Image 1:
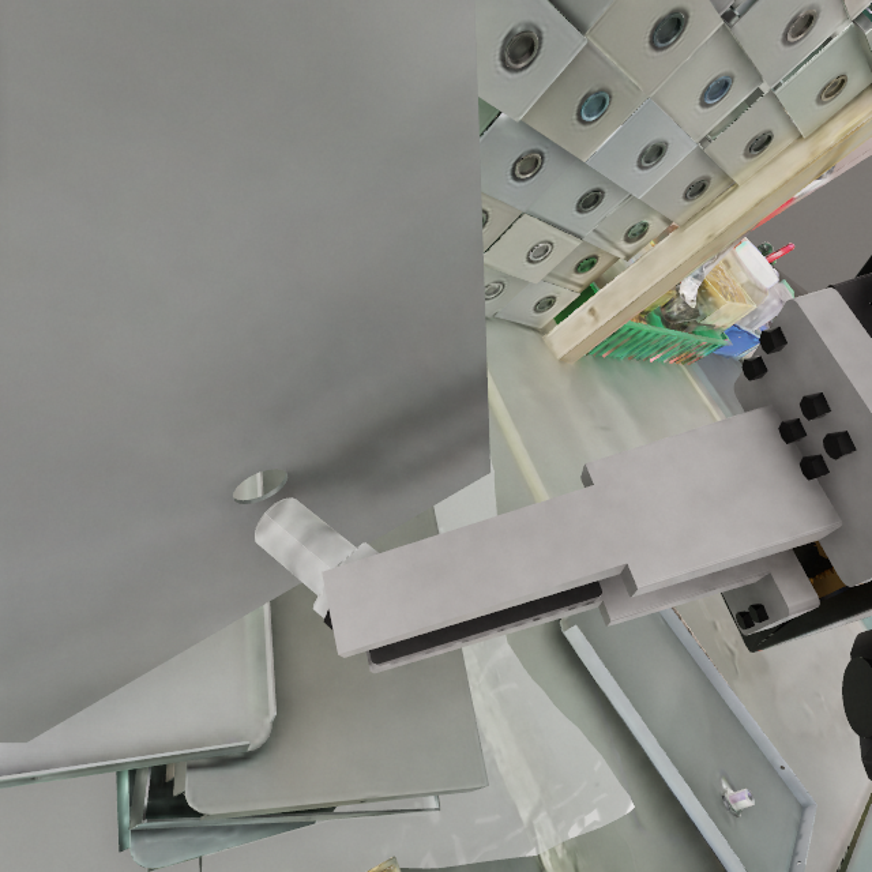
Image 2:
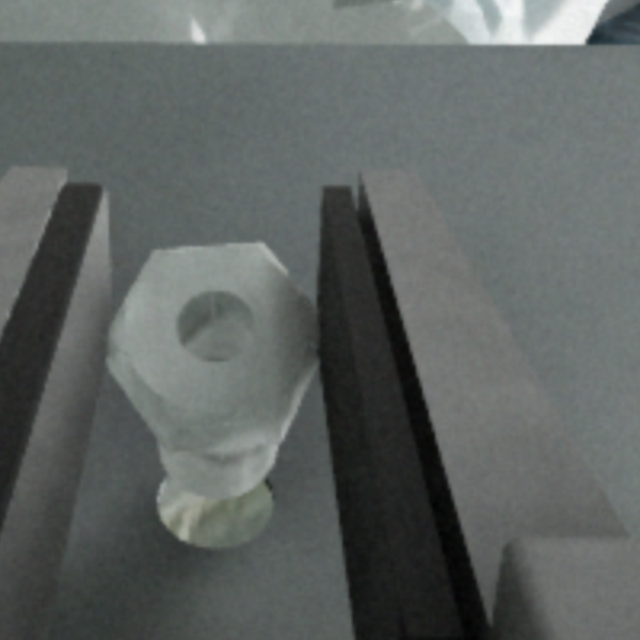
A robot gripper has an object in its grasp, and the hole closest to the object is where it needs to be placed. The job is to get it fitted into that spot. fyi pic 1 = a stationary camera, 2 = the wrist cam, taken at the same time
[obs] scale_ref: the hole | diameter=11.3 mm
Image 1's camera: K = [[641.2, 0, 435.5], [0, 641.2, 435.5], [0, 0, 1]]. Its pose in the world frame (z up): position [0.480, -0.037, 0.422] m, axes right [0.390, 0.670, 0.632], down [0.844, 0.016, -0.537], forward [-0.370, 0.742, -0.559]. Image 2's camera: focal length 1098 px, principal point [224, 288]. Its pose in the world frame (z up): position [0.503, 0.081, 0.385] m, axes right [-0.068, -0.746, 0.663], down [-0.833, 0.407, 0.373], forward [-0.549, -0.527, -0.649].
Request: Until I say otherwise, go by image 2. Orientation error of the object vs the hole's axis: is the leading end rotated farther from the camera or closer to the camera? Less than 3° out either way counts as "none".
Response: farther
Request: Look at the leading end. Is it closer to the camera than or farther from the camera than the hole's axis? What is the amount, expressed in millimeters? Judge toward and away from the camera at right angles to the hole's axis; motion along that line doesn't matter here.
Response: 0.3 mm farther
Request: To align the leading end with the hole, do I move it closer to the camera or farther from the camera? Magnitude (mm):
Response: 0.3 mm closer
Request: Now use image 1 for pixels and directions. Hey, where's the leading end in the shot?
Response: [274, 519]
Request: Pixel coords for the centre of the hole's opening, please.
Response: [260, 486]
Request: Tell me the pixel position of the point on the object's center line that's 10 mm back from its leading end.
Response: [311, 550]
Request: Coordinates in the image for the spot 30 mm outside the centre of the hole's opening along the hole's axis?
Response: [325, 619]
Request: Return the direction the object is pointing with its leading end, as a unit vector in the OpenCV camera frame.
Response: [-0.78, -0.53, 0.34]
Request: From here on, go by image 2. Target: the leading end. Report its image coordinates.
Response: [218, 443]
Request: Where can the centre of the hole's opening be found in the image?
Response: [216, 500]
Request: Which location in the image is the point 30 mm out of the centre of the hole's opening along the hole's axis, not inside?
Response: [211, 262]
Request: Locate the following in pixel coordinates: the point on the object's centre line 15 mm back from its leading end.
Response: [216, 380]
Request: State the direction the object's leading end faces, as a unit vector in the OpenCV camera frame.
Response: [0.00, 0.47, 0.88]
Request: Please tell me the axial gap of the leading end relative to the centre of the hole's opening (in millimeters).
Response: 8.0
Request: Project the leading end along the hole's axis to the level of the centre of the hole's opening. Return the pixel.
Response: [218, 498]
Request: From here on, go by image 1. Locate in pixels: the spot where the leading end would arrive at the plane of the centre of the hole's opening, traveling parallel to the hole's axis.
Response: [258, 486]
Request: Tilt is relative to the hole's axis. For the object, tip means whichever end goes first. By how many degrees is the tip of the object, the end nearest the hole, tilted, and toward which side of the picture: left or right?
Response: 21° to the left
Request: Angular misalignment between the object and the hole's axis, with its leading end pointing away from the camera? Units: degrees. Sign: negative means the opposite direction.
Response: 4
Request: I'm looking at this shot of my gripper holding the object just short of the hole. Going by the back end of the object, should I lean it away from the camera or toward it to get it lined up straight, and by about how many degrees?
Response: Away from the camera, 4°
